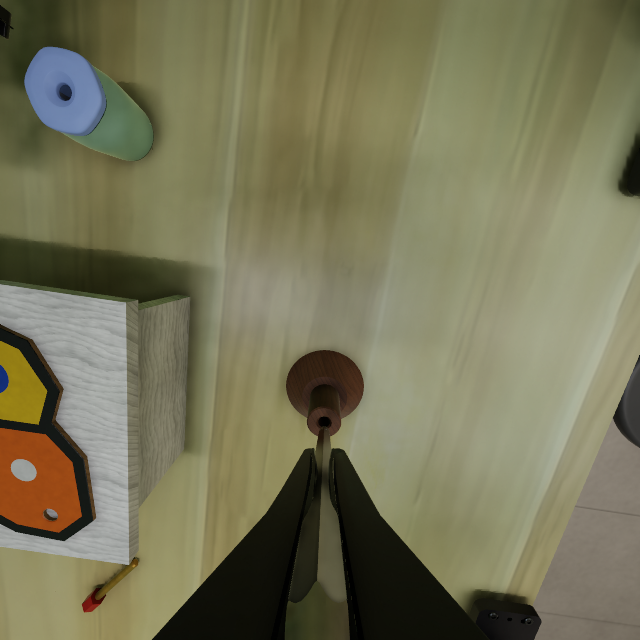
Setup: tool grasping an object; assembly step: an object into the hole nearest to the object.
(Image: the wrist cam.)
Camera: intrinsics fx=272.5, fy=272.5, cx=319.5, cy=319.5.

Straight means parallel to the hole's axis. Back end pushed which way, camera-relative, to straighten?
Away from the camera.
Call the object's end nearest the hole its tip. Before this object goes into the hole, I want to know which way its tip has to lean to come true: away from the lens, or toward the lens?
Toward the lens
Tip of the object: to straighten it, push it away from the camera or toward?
Toward
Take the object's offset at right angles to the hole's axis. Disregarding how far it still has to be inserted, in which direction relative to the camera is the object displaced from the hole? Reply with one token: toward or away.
away
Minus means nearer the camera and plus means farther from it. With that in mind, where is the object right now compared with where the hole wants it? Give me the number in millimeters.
+3 mm
